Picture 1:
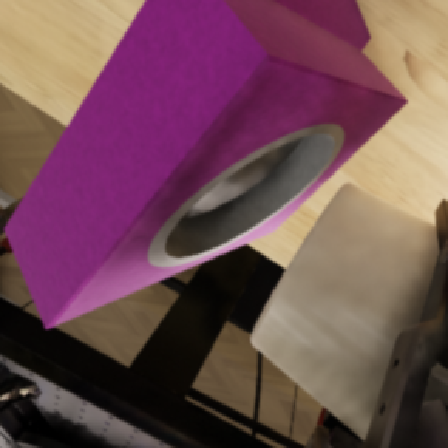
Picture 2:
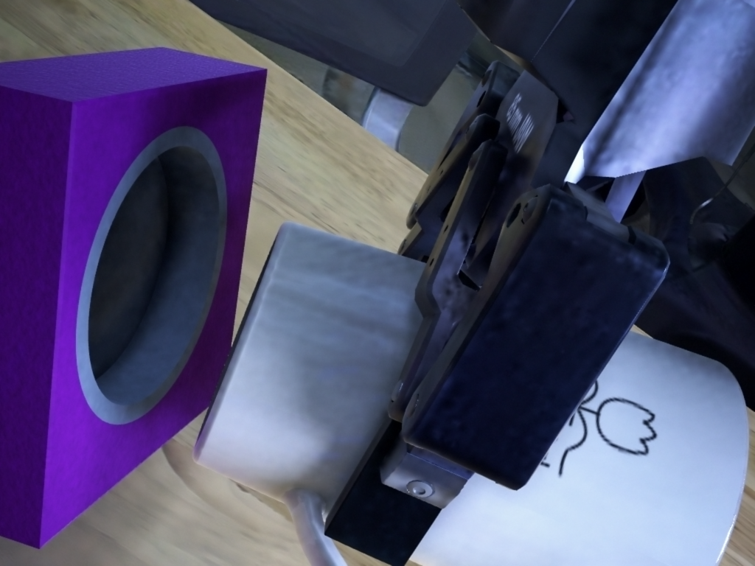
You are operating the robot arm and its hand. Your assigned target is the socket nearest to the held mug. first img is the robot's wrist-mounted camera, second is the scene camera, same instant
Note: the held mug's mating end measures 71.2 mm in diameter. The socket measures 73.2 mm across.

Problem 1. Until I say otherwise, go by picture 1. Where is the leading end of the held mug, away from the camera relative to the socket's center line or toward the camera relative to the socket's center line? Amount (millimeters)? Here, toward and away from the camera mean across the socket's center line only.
Away, 10.8 mm

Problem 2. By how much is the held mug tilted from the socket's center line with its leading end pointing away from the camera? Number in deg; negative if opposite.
-1

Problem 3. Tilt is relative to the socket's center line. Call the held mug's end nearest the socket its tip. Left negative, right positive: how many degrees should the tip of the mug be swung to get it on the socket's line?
21°

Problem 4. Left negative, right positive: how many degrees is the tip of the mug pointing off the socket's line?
-21°
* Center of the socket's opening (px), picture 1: (260, 197)
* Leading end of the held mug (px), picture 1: (302, 255)
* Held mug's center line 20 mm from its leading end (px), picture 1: (345, 283)
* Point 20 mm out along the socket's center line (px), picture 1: (289, 239)
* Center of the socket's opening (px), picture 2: (160, 276)
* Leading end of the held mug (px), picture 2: (236, 338)
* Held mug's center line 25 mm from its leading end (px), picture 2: (324, 371)
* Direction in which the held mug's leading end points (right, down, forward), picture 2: [-0.92, -0.36, -0.12]
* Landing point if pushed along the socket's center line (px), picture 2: (147, 313)
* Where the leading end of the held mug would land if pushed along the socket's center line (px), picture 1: (265, 202)

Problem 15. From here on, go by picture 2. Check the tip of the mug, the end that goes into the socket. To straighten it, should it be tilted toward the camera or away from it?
Away from it
